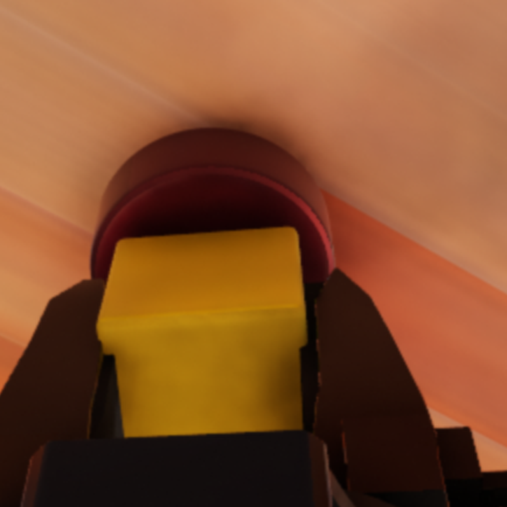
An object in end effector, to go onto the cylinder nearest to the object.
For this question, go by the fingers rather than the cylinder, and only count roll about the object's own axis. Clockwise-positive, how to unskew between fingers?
+2°

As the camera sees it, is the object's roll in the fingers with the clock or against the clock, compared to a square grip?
against the clock

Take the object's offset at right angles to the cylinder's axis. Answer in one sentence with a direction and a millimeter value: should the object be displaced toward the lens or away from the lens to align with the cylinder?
It should be displaced 3.1 mm toward the lens.

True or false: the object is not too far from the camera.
False

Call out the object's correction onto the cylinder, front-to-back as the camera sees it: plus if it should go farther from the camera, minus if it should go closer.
-3.1 mm

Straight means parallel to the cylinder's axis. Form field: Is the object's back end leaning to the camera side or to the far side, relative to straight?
The back end leans 8° to the camera side.
